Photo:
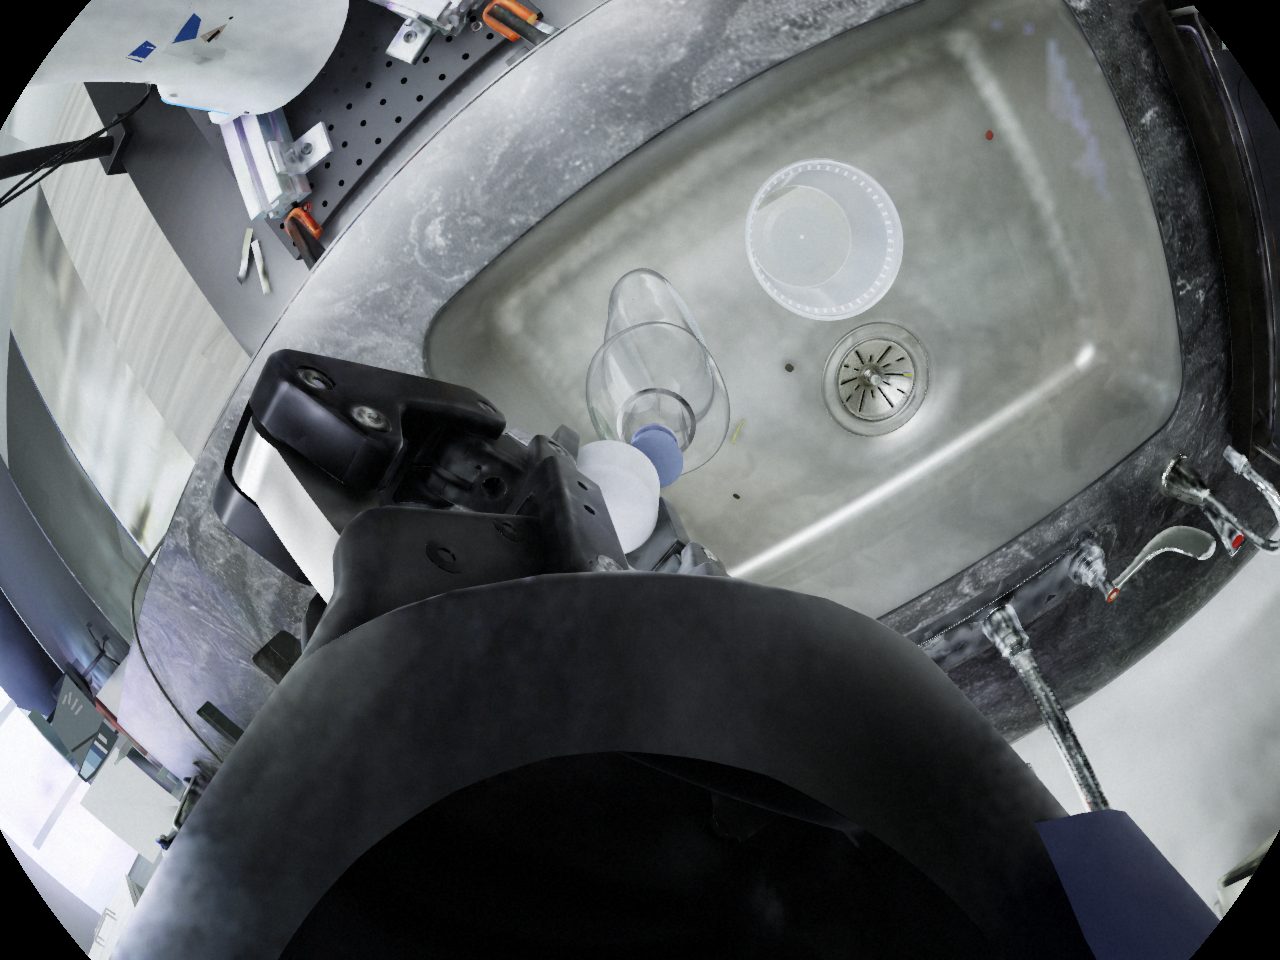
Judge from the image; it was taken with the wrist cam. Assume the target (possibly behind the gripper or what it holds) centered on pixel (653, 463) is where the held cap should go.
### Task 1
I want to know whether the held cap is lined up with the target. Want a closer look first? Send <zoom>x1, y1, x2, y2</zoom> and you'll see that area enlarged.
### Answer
<zoom>520, 320, 750, 550</zoom>
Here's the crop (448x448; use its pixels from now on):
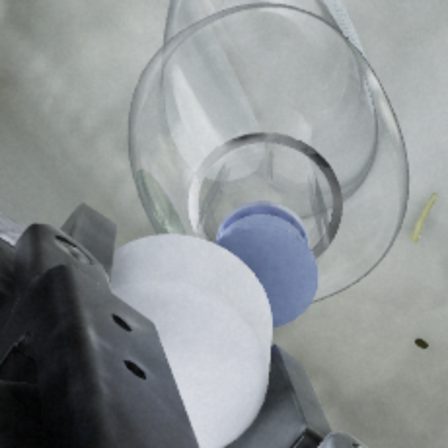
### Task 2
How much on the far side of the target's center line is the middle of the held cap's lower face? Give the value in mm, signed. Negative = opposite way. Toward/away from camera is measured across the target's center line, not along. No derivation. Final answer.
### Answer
2.8
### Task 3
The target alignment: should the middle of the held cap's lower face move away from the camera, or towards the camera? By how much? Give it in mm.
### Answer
2.8 mm towards
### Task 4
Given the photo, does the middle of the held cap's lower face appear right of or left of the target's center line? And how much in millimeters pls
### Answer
13.2 mm left
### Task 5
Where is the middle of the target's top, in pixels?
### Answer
(260, 279)
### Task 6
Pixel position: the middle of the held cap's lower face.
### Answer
(174, 323)
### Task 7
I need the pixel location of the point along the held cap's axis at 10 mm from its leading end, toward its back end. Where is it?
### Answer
(167, 353)
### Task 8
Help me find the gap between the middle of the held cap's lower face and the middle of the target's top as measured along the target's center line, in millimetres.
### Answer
14.9
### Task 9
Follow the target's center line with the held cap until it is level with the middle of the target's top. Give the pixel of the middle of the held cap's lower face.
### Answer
(184, 282)
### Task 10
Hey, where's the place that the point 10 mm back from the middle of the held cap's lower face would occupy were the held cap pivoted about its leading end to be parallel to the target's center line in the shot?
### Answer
(167, 354)
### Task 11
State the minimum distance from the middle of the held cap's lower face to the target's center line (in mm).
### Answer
13.5
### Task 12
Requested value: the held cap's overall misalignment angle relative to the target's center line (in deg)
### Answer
1
